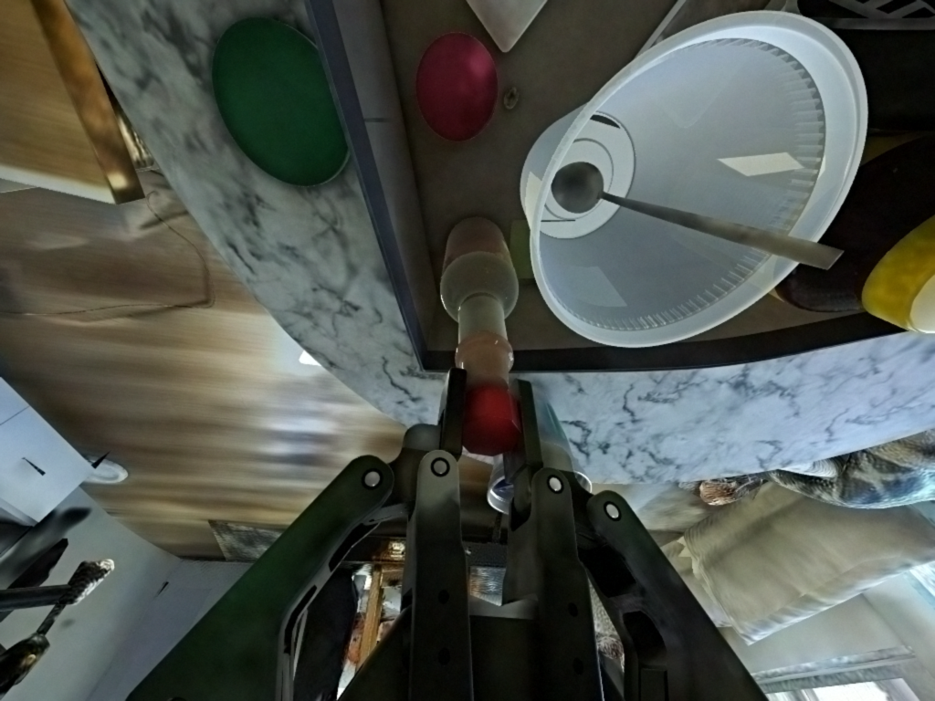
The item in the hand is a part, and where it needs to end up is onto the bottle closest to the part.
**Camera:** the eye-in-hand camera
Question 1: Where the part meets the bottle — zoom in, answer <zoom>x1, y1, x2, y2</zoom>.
<zoom>440, 340, 540, 440</zoom>
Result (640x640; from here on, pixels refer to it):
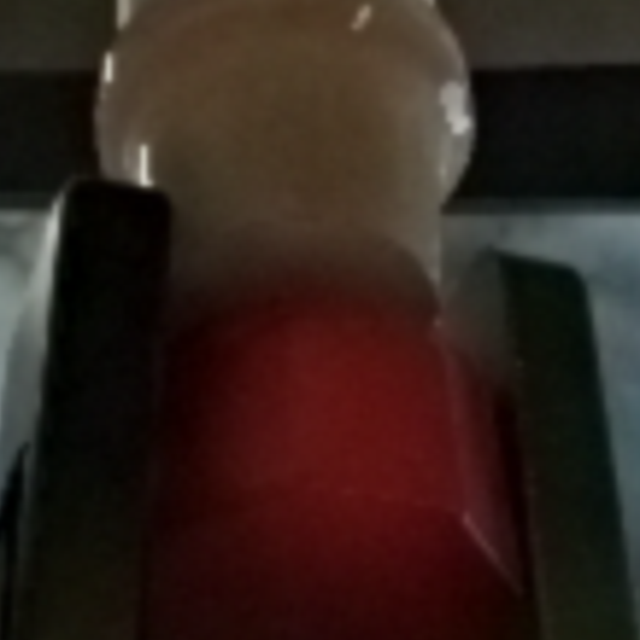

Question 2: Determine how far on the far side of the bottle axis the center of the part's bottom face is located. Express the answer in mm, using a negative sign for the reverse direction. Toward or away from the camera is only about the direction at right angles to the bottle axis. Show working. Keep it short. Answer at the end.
Leading end at x=306, y=430, bottle at x=298, y=321
Gap along the axis ≈ 2.3 mm
Pushed straight on, it lands at x=304, y=404
Its miss has a component of 82.7 px farther from the camera
Scale that way ≈ 10.9 px/mm
Offset = 82.7 / 10.9 = 7.6 mm
So: 7.6
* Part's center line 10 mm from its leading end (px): x=315, y=555
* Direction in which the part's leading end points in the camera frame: [0.00, -0.60, 0.80]
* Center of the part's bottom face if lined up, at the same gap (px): x=300, y=348
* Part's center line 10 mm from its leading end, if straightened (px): x=315, y=557
